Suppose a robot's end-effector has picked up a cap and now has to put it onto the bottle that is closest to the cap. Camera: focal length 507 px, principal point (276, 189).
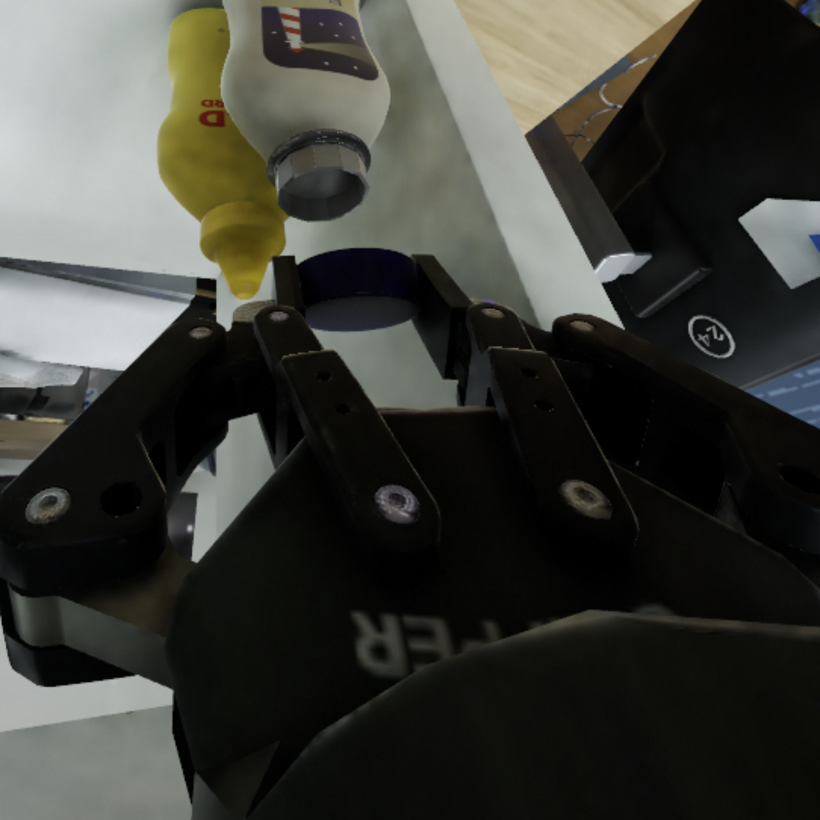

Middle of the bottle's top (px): (323, 196)
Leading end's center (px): (352, 272)
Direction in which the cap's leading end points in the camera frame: [-0.02, -0.86, 0.51]
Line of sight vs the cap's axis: 69 deg
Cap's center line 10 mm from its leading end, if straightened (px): (357, 300)
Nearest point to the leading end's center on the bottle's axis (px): (336, 278)
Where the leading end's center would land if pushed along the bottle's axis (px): (336, 189)

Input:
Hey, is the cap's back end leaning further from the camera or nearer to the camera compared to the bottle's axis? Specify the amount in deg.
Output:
7 deg further

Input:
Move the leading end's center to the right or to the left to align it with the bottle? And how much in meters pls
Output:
0.0054 m left

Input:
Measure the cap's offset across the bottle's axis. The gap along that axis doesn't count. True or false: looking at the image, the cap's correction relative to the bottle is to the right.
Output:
False

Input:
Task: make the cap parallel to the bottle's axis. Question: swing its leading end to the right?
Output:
No

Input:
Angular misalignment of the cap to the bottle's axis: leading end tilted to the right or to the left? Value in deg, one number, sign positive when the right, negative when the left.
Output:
+4

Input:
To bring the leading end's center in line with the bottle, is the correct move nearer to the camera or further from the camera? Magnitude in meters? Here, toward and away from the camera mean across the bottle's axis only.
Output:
0.0026 m further

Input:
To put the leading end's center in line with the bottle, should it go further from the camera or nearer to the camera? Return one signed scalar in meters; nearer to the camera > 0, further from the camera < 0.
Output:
-0.0026
